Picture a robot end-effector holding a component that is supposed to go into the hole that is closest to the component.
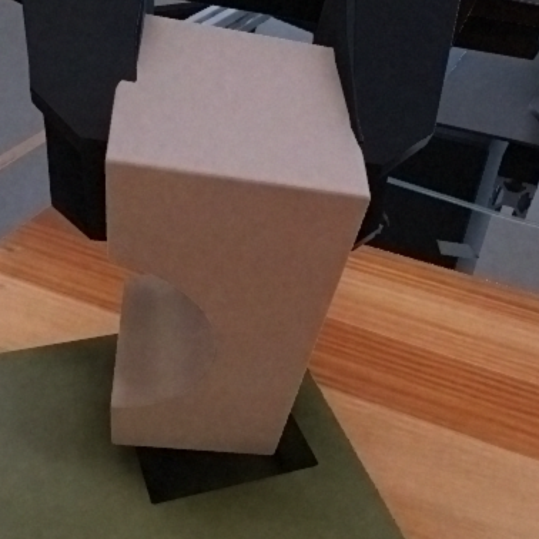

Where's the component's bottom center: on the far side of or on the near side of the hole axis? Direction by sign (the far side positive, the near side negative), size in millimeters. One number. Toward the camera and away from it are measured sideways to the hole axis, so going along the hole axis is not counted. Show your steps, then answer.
Bottom at (196, 385), hole at (214, 424)
Gap along the axis ≈ 6.1 mm
Pushed straight in, it lands at (196, 407)
Its miss has a component of 17.3 px to the far side
Scale that way ≈ 3.57 px/mm
Offset = 17.3 / 3.57 = 4.8 mm
So: 4.8
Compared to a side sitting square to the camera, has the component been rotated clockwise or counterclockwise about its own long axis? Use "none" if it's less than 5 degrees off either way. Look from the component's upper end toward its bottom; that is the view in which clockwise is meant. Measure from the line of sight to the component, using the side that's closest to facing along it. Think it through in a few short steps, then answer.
Across its bottom, its midline runs from (118, 379) to (271, 392)
Square to the camera, that would run from (119, 371) to (271, 399)
So it's rolled about 7° counterclockwise
So: Counterclockwise
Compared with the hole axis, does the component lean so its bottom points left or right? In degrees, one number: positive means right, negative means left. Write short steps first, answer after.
Bottom at (196, 385)
50 mm back along its center line: (234, 181)
If it were straight, that would be at (190, 134)
The difference has a component of 42.5 px right
At about 7.13 px/mm, that's 42.5 / 7.13 = 6.0 mm
Its upper end leans asin(6.0 / 50) = 7° that way, so its bottom points left
So: -7
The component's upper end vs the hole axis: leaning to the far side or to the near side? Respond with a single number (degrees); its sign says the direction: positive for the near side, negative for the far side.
13
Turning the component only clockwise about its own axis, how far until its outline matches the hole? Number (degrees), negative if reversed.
-16
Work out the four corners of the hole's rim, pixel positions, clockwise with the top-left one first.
(117, 387), (265, 360), (319, 465), (151, 505)
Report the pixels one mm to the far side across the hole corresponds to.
3.6
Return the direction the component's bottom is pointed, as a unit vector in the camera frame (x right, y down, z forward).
[-0.20, 0.51, 0.83]
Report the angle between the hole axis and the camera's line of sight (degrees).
44 degrees
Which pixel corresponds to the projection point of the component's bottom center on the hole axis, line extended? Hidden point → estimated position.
(214, 403)
